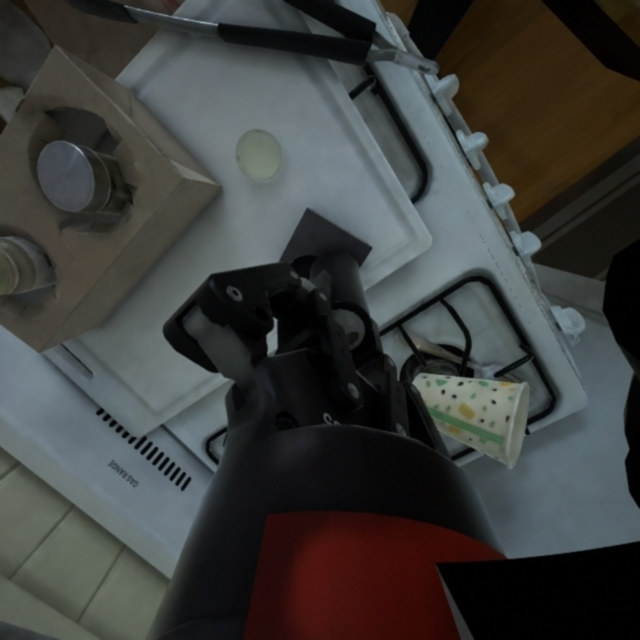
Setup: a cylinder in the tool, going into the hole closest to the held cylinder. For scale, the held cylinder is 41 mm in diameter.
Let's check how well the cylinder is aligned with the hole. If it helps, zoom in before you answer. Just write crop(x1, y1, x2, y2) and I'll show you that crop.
crop(230, 210, 430, 410)
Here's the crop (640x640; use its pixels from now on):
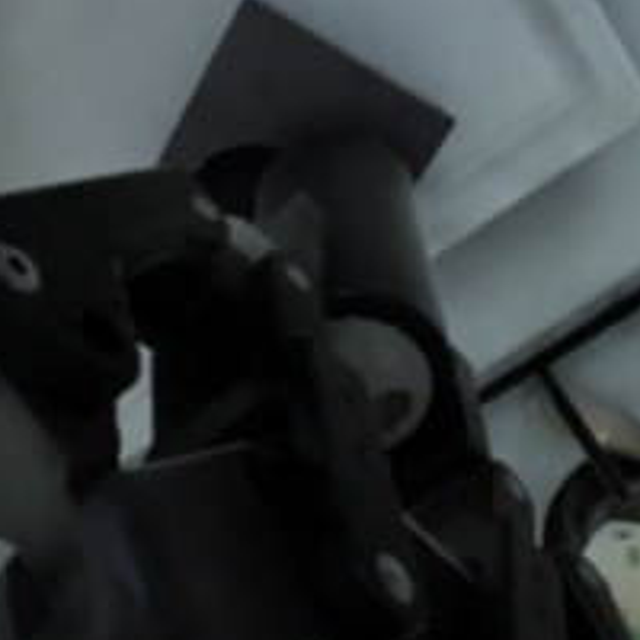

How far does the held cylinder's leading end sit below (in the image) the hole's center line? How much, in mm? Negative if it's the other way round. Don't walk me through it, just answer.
-7.3

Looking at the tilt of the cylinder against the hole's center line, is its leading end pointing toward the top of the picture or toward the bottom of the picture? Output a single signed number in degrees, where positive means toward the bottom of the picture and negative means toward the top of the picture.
-9

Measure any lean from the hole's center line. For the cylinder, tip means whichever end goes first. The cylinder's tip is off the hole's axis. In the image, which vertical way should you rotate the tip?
Down

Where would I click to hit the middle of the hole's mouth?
(254, 228)

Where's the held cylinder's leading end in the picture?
(336, 207)

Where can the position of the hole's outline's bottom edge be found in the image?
(255, 307)

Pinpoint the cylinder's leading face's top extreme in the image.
(337, 128)

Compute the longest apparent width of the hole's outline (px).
165 px

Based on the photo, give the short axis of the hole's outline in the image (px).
160 px

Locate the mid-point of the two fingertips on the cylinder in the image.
(349, 305)

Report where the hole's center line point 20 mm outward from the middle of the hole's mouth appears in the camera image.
(247, 245)

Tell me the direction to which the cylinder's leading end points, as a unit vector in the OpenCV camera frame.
[0.03, -0.48, 0.88]

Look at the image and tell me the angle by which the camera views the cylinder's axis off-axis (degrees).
20 degrees

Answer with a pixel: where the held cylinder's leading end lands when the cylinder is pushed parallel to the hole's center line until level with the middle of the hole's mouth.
(336, 201)
